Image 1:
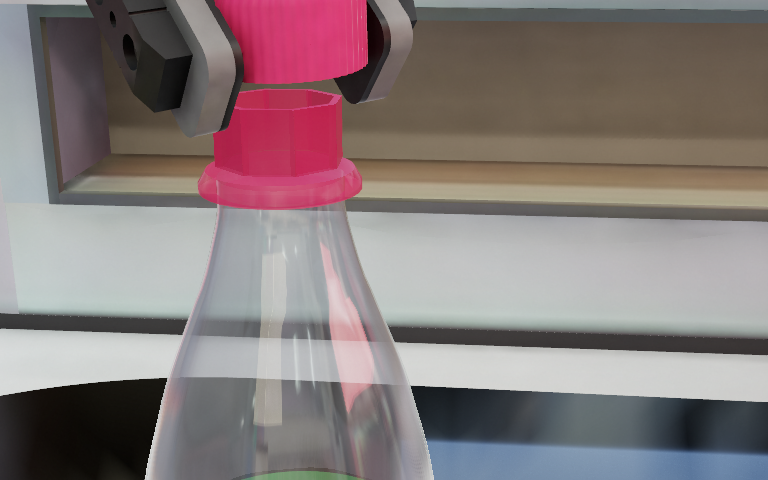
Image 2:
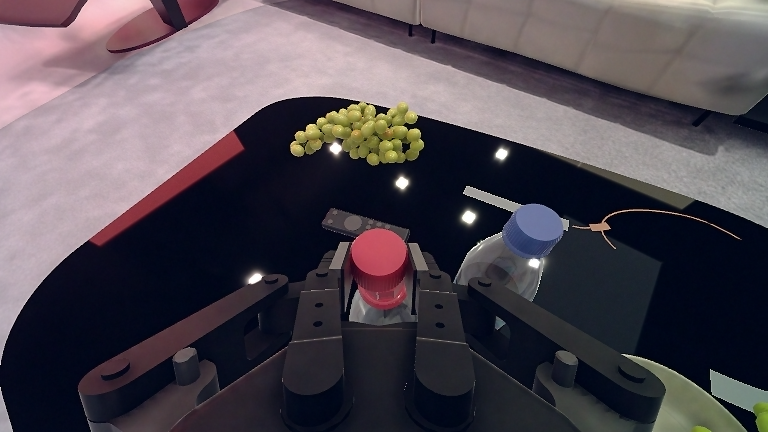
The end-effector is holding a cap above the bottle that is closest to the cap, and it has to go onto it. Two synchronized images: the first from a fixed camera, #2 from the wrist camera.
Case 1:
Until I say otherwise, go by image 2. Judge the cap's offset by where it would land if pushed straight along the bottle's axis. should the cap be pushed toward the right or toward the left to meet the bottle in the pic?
toward the right

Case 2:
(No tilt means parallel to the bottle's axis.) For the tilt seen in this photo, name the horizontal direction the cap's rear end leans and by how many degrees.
Right, 5°

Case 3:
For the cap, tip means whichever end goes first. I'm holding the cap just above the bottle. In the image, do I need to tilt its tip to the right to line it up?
Yes

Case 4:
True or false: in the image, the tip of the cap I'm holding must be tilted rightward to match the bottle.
True

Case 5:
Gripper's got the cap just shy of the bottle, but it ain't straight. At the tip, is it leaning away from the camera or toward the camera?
Toward

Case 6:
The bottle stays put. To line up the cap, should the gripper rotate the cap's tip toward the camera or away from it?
Rotate the tip 3° away from the camera.

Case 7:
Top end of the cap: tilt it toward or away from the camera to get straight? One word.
toward

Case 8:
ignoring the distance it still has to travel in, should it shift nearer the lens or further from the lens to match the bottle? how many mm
nearer the lens, 1.0 mm
